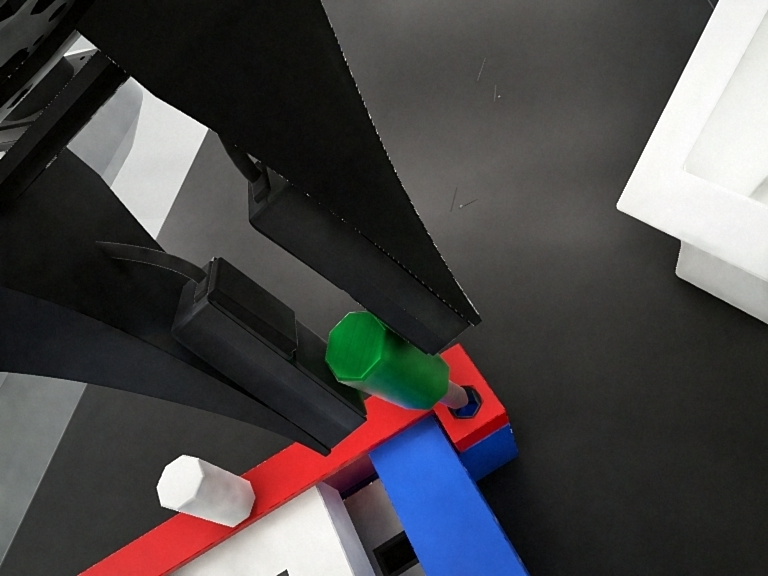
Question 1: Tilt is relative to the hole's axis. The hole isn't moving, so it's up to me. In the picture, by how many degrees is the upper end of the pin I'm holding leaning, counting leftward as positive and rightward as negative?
16°
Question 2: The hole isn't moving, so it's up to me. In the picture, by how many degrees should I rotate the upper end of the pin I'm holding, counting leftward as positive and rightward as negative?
-16°
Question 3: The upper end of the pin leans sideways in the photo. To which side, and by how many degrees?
Left, 16°
